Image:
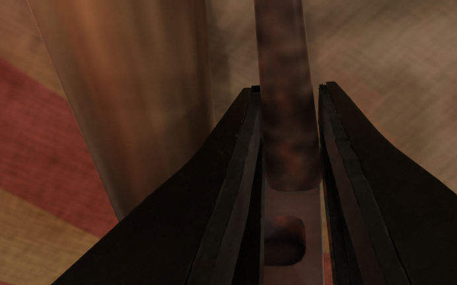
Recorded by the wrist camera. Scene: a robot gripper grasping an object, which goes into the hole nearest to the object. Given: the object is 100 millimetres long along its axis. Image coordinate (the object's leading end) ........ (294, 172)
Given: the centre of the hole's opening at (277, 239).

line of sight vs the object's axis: 48°
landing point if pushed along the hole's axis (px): (301, 241)
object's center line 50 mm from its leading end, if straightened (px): (279, 17)
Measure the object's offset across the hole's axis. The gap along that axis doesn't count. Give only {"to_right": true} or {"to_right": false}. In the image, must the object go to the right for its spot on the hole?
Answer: {"to_right": false}
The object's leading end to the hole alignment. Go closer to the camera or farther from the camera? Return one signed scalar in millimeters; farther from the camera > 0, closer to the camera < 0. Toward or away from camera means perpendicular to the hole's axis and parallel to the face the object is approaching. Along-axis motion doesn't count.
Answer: +2.1
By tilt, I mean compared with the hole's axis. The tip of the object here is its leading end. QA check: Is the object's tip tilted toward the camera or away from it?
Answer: The tip is tilted 7° toward the camera.
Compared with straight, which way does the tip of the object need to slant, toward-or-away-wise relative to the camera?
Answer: Away from the camera
